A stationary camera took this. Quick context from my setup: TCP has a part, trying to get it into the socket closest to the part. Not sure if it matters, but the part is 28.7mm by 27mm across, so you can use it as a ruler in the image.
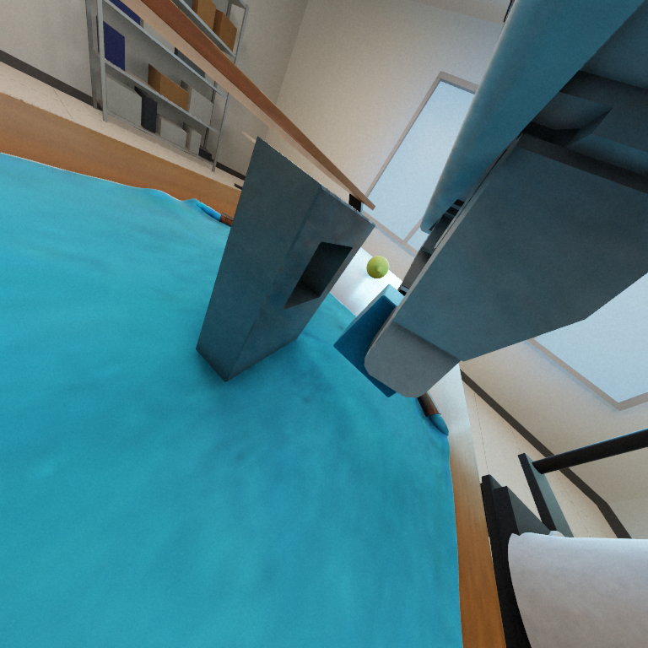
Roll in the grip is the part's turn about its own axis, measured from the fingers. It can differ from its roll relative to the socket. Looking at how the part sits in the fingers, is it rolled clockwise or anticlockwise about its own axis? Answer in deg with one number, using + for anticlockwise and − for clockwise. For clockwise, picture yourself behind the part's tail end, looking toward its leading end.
-2

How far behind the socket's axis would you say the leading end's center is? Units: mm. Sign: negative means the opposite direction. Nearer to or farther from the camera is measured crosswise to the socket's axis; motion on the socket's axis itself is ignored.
2.3

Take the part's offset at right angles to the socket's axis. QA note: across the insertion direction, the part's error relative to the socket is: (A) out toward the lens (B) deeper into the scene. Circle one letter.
B

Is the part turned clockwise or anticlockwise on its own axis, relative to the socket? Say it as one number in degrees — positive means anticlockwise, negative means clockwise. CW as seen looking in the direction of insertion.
-2

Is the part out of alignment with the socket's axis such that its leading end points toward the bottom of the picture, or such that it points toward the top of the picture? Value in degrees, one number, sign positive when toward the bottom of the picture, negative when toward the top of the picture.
-1
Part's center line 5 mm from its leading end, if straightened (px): [372, 320]

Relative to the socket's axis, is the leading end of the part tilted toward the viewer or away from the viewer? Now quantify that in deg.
6° toward
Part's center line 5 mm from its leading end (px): [371, 320]
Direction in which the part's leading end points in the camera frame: [-0.73, -0.68, 0.06]
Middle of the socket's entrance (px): [320, 276]
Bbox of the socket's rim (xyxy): [281, 241, 353, 310]
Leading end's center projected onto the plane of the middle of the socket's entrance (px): [322, 276]
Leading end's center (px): [362, 312]
